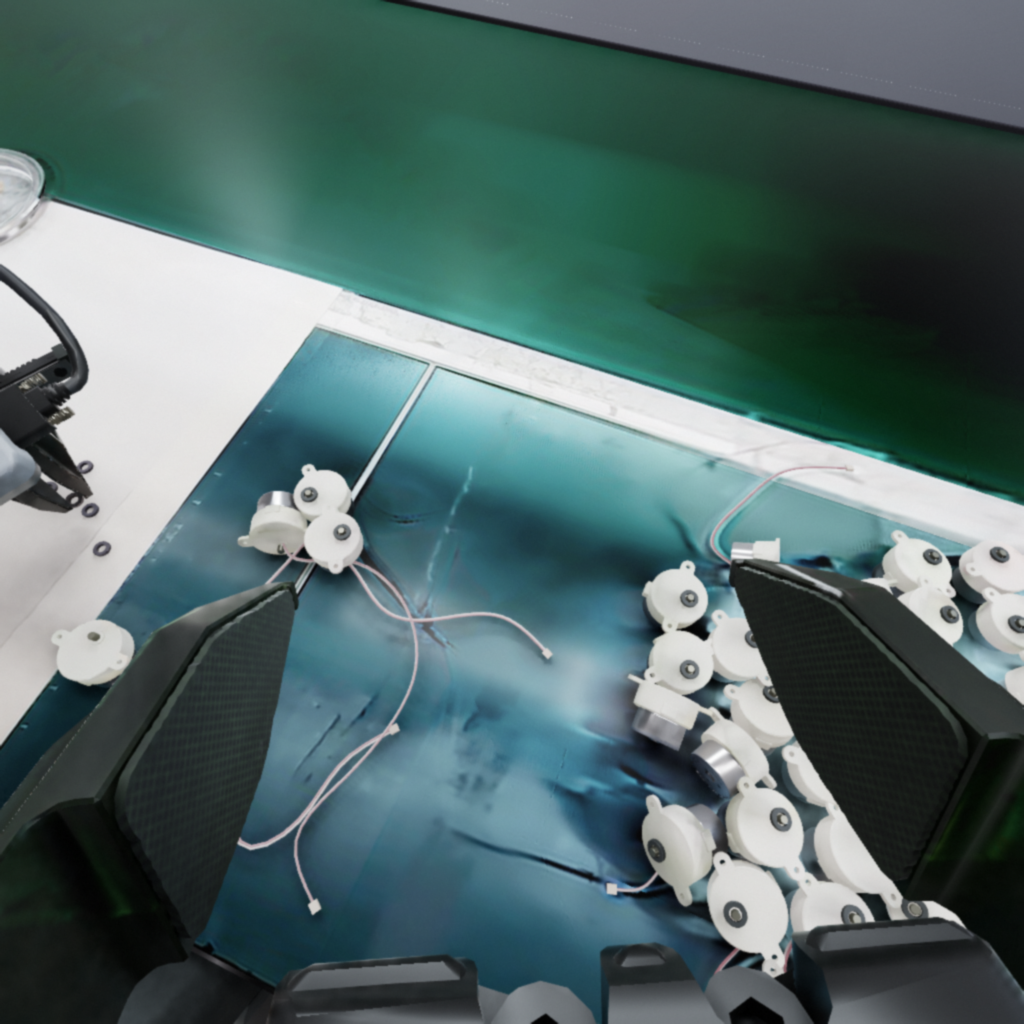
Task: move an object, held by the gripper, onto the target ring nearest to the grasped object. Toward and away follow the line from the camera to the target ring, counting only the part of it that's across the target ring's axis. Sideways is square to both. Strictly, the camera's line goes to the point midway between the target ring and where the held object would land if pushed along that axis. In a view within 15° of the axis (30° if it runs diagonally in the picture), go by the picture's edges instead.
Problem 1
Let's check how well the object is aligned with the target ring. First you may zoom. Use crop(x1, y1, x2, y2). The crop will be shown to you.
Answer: crop(30, 450, 130, 550)
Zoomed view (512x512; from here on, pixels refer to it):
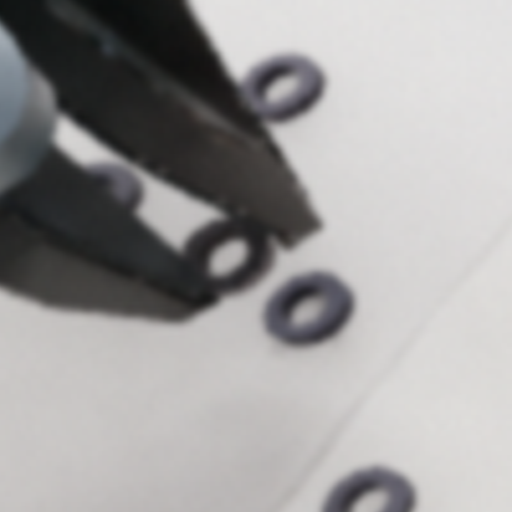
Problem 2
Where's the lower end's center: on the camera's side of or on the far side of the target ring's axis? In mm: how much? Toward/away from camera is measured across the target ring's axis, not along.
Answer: 0.1 mm to the far side
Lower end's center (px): (233, 260)
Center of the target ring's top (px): (303, 305)
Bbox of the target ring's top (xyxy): [261, 270, 345, 340]
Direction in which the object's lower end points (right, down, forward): [-0.09, 0.36, 0.93]
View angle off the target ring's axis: 44°
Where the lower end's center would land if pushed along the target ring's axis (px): (299, 307)
